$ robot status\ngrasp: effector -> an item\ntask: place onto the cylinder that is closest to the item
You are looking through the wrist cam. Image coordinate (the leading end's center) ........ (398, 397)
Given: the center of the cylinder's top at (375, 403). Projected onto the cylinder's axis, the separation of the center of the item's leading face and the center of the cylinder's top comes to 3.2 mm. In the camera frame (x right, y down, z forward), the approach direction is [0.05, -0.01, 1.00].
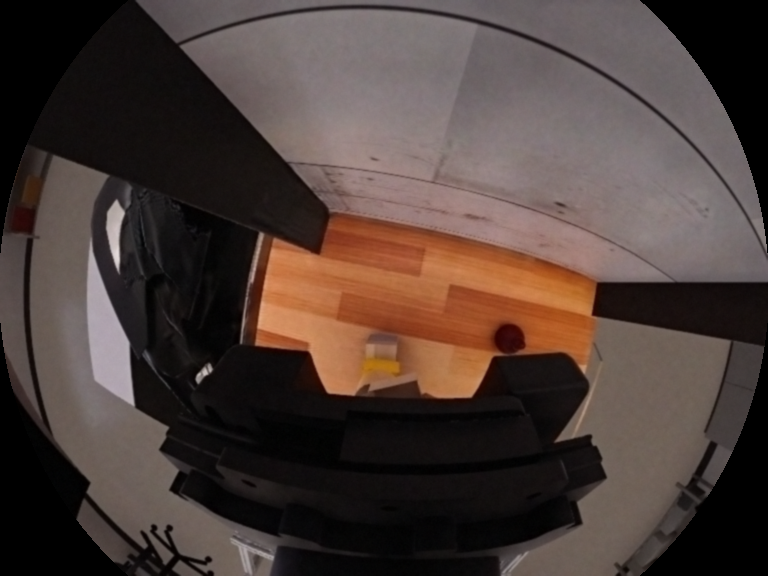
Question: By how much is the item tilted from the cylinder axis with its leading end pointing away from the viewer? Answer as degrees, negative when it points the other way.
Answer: 0
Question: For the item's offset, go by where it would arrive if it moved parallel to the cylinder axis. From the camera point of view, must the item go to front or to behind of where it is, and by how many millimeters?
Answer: To behind, 7.2 mm
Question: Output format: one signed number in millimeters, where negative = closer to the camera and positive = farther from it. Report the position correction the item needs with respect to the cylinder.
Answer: 7.2
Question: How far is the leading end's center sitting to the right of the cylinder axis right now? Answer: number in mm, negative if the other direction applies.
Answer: 14.4
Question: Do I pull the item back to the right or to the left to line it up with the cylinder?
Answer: left
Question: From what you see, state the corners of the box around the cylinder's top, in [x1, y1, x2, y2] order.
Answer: [353, 382, 398, 422]
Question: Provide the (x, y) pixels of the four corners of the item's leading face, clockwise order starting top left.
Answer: (370, 382), (415, 371), (426, 411), (382, 420)
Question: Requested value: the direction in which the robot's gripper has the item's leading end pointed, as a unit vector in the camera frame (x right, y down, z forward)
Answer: [0.06, -0.01, 1.00]
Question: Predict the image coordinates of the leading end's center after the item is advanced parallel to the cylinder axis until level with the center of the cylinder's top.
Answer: (398, 395)
